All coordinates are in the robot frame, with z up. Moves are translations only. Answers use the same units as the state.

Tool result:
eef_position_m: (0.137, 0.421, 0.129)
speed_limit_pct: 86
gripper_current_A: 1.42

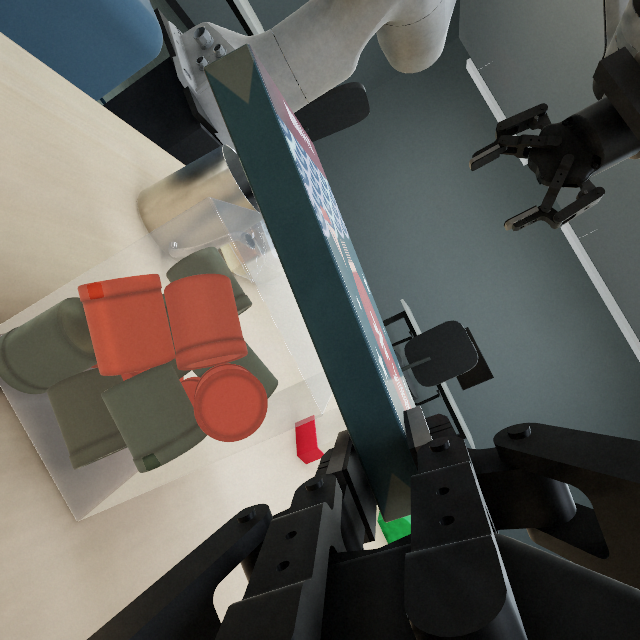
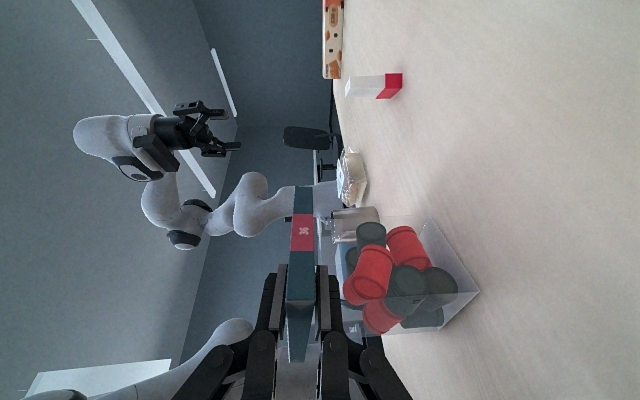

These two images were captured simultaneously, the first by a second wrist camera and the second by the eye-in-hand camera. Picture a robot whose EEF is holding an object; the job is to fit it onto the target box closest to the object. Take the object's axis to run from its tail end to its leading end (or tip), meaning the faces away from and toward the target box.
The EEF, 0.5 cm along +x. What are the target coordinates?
(0.142, 0.421, 0.129)
